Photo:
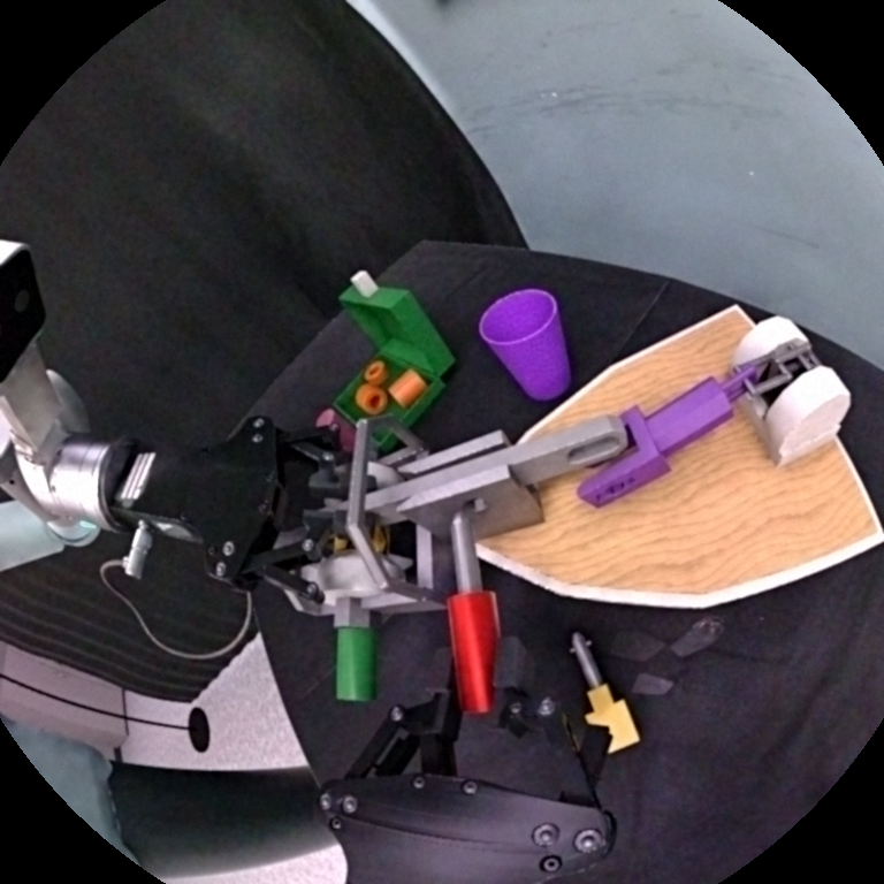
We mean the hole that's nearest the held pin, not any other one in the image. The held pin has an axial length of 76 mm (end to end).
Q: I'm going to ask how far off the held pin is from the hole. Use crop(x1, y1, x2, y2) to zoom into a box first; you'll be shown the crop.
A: crop(400, 480, 520, 600)
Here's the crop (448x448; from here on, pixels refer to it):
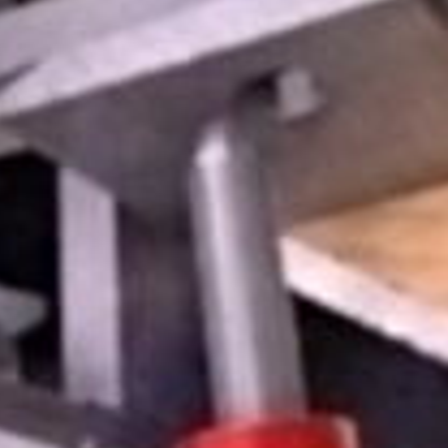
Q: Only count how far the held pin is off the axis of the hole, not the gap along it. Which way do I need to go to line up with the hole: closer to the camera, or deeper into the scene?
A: Deeper into the scene.
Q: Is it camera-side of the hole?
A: Yes.
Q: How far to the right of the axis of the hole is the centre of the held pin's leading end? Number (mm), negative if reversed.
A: -6.5
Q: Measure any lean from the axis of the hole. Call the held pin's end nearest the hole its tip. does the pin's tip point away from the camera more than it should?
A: no
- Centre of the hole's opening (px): (281, 93)
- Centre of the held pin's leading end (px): (223, 126)
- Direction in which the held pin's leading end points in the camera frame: [-0.10, -0.83, 0.54]
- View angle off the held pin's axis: 68.9°
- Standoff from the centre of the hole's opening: 4.1 mm
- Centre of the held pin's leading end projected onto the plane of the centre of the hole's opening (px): (221, 91)
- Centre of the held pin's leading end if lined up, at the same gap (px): (284, 127)
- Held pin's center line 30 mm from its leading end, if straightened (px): (243, 398)
